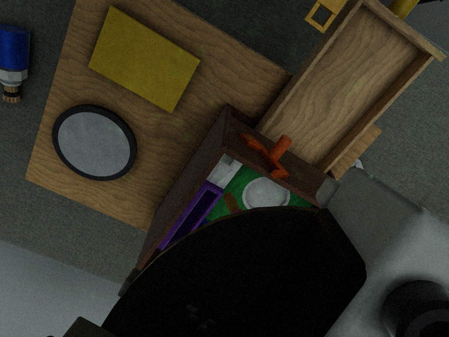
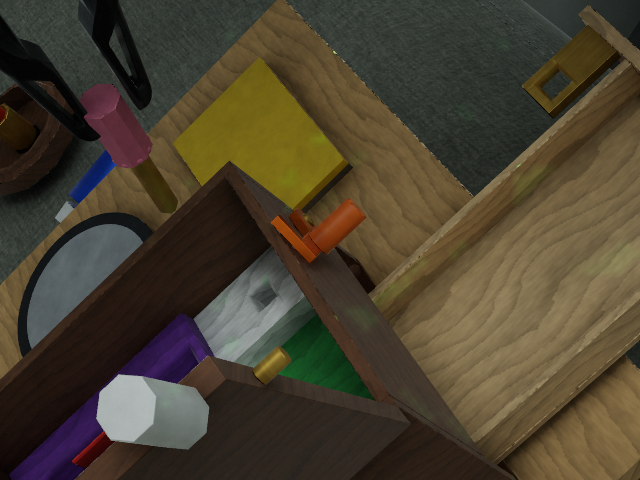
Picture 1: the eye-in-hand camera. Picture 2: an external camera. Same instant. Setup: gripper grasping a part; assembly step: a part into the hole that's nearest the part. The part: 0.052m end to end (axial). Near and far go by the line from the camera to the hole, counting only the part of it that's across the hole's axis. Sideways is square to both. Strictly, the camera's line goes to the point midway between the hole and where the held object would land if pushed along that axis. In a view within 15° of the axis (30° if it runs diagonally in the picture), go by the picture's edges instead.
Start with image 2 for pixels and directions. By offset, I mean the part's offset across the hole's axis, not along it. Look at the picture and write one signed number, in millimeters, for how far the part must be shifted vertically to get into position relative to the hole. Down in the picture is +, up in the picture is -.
+5.8 mm

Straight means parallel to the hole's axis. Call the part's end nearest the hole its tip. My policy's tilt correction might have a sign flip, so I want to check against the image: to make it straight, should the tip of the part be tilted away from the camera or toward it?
The tip should be tilted toward the camera.

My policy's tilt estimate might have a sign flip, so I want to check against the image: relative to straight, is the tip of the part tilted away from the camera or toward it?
The tip is tilted away from the camera.

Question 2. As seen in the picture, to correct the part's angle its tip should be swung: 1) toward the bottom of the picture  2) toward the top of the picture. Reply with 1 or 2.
2

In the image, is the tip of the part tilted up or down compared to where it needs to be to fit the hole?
down
